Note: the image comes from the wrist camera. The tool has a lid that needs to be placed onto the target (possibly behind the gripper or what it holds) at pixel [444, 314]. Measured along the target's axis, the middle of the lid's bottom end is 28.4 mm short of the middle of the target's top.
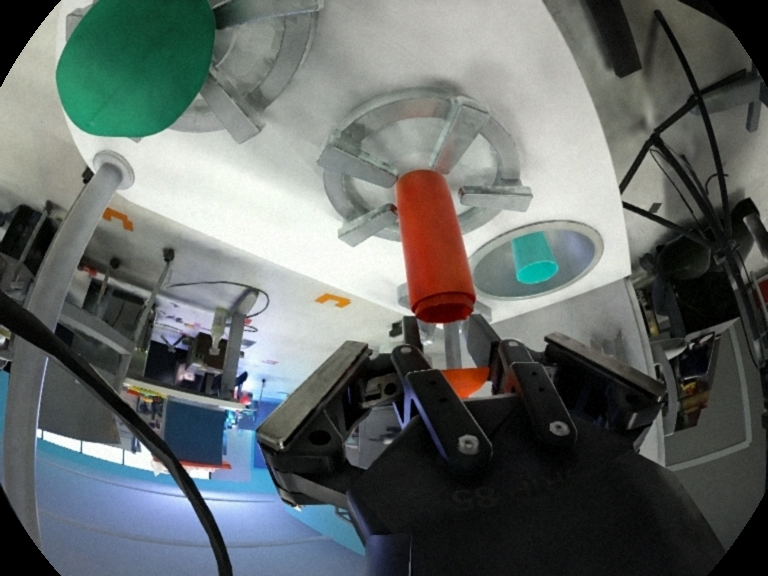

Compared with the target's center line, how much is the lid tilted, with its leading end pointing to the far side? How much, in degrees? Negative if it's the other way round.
-8

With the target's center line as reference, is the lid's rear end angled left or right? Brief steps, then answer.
Leading end at (452, 369)
10 mm back along its center line: (452, 390)
If it were straight, that would be at (453, 390)
The difference has a component of 0.8 px left
At about 2.14 px/mm, that's 0.8 / 2.14 = 0.4 mm
Its rear end leans asin(0.4 / 10) = 2° that way, so its leading end points right
=> left

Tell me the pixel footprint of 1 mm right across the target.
2.0

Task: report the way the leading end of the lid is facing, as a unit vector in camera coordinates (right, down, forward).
[0.01, -0.95, 0.32]

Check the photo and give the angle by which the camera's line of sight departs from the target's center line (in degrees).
69 degrees

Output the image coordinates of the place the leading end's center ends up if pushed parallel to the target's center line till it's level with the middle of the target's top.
(447, 314)
